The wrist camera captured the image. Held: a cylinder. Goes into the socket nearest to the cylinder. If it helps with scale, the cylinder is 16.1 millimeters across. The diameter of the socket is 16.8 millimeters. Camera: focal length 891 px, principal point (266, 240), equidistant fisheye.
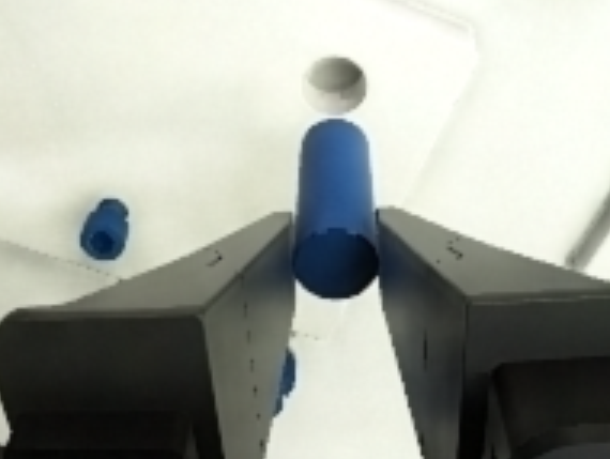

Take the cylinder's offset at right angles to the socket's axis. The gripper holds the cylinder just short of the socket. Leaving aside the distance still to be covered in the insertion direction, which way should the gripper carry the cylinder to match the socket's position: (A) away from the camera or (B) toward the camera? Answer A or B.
B
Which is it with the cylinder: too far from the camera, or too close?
Too far from the camera, 3.8 mm.
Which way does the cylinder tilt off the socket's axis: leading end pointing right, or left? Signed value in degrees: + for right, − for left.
0.7
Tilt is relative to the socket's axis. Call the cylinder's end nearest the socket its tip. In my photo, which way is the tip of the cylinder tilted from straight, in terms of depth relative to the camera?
Away from the camera
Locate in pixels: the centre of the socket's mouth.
(333, 86)
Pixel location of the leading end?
(335, 149)
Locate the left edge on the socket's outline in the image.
(300, 88)
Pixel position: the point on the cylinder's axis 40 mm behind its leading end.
(335, 240)
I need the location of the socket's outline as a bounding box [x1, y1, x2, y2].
[300, 56, 367, 115]
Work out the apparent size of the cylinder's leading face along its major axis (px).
69 px
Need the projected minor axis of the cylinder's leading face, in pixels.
62 px
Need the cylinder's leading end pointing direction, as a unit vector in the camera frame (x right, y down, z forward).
[0.06, -0.53, 0.85]
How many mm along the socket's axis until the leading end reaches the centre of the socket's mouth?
25.4 mm
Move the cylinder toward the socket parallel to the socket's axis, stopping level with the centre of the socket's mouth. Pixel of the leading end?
(332, 100)
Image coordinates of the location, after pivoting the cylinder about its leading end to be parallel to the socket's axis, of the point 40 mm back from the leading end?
(338, 251)
